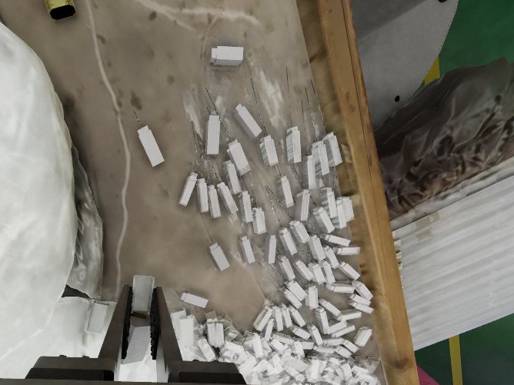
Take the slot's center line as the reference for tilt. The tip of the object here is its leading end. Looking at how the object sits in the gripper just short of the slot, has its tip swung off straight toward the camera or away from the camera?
Its tip has swung 17° away from the camera.
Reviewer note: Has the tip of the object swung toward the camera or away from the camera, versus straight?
The tip has swung 17° away from the camera.
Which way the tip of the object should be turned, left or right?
It should be turned to the left.
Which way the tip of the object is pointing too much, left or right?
It points too much to the right.
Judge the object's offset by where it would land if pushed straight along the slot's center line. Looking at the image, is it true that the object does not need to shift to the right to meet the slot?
Yes
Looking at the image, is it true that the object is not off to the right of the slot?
No
